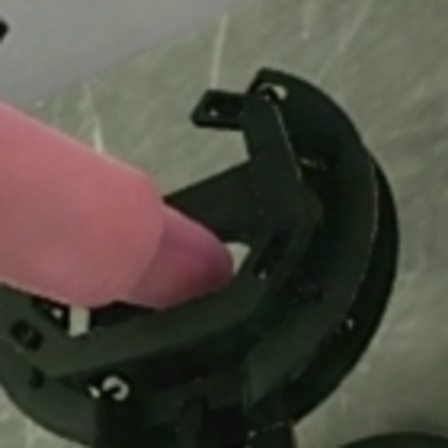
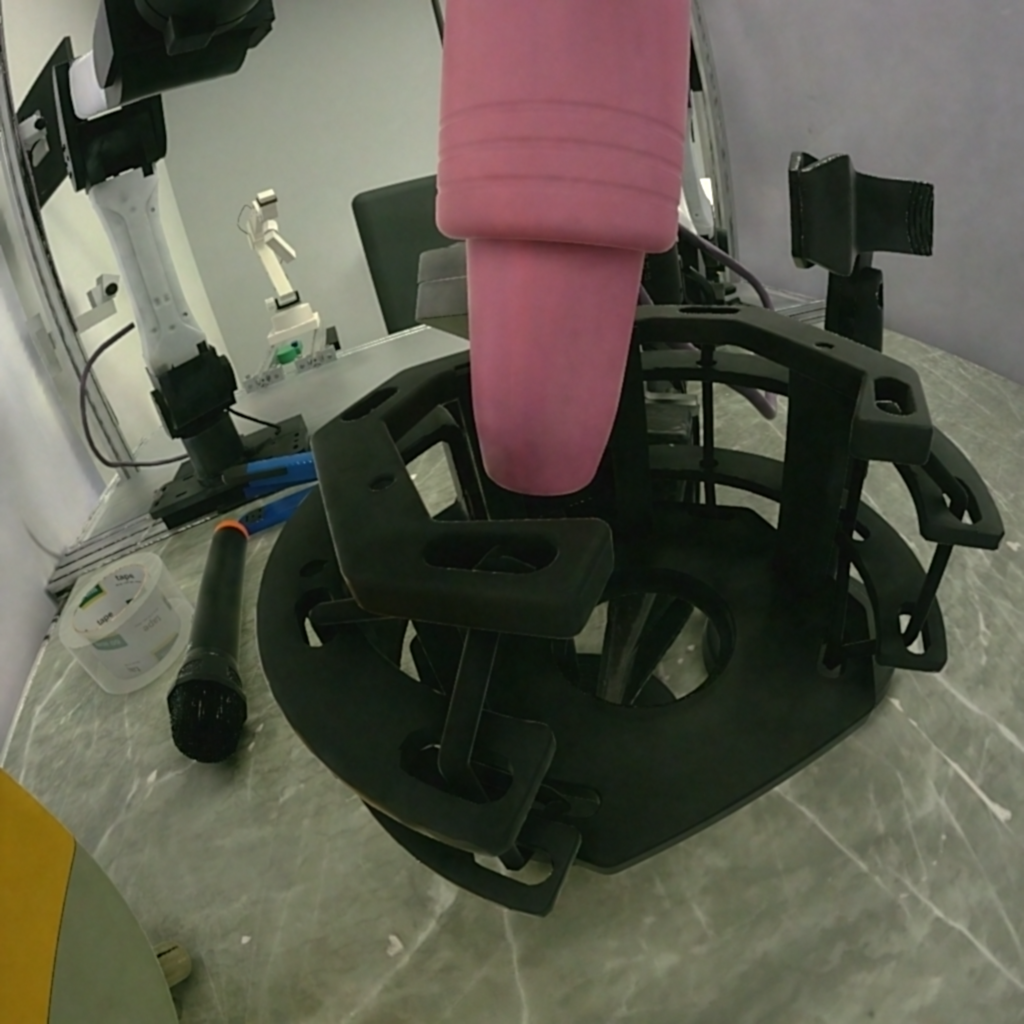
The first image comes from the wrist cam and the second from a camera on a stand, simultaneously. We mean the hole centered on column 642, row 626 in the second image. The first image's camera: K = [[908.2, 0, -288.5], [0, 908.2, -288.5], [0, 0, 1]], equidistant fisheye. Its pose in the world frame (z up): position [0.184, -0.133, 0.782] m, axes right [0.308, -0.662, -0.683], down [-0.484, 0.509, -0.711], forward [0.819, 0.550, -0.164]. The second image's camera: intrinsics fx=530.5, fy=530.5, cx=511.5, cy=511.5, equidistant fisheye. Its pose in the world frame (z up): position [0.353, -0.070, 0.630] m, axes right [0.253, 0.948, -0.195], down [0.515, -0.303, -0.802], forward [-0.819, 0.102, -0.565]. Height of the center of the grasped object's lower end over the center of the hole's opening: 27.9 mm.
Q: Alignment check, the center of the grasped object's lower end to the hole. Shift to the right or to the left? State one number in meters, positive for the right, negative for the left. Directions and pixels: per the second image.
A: 0.0133

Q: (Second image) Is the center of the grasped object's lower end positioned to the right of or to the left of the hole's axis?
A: Left

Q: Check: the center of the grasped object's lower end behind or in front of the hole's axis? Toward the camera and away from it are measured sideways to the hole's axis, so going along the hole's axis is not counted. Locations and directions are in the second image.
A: Behind

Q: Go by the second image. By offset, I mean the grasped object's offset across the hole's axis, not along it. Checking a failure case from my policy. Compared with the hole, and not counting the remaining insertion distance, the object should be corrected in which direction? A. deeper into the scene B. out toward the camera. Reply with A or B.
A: B

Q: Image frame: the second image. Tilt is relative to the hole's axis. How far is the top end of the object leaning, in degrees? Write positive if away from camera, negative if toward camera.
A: +8°

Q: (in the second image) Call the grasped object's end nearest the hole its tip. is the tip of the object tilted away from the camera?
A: no

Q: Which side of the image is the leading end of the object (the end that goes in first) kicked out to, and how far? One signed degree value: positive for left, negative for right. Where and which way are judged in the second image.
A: 14°

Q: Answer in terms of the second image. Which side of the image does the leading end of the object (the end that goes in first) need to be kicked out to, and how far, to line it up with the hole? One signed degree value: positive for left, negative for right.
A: -14°
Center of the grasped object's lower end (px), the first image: (208,277)
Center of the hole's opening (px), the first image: (211,285)
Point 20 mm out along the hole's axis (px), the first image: (182,258)
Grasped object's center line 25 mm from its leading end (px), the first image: (140,251)
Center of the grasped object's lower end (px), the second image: (539,475)
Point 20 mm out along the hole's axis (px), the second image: (637,537)
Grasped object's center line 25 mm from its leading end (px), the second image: (551,310)
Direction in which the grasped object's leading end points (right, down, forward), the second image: [-0.05, 0.88, 0.47]
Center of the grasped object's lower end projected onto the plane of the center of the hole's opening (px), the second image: (564,602)
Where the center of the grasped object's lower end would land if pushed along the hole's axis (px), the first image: (247,314)

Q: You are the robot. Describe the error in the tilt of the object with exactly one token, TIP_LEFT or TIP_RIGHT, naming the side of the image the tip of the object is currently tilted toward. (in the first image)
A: TIP_RIGHT

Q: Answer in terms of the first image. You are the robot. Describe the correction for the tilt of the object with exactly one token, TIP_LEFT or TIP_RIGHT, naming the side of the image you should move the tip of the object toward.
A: TIP_LEFT
